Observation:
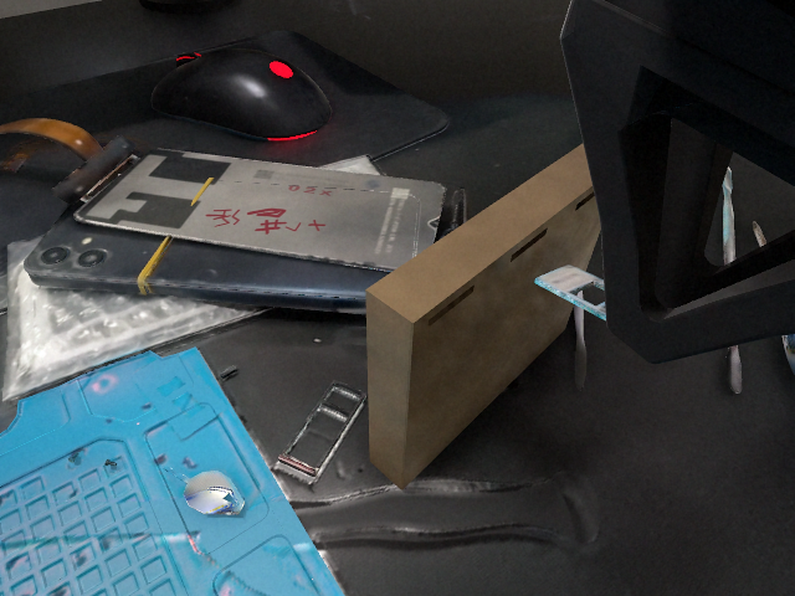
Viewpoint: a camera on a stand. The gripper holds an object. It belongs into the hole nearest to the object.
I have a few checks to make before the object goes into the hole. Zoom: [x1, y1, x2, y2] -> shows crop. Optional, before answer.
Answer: [480, 200, 630, 350]
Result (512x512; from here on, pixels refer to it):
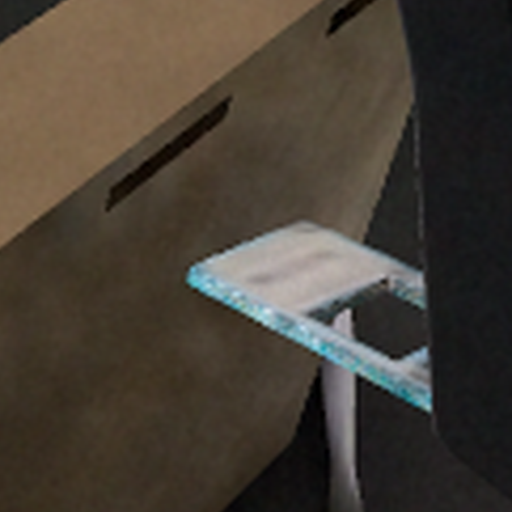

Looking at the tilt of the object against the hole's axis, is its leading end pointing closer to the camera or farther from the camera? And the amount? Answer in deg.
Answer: farther, 14°

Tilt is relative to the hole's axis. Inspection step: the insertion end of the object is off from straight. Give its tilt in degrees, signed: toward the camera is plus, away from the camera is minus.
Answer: -14°

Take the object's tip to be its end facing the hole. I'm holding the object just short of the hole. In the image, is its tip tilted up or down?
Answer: Down

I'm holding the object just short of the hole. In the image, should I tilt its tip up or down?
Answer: Up

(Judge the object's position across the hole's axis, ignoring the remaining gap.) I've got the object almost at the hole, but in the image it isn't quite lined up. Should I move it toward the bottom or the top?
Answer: top

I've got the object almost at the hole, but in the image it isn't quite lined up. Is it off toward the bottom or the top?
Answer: bottom

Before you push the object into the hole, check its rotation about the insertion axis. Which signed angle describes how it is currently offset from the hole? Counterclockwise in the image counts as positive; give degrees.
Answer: -10°

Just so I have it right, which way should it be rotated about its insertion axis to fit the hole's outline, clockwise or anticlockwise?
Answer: Anticlockwise

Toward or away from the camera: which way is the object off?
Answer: Away from the camera

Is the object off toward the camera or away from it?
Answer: away

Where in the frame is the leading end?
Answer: (244, 247)

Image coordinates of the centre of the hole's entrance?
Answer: (170, 152)

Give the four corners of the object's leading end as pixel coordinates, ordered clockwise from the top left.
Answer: (183, 264), (305, 217), (302, 230), (180, 278)

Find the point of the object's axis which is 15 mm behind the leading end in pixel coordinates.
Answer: (394, 323)

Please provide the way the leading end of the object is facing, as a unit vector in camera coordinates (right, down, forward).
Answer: [-0.60, -0.43, 0.68]

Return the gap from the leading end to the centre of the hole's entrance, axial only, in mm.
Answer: 6.9 mm

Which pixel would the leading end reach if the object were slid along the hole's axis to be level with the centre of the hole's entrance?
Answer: (175, 208)

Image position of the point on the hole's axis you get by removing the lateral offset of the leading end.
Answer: (242, 191)

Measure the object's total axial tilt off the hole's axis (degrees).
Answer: 14°
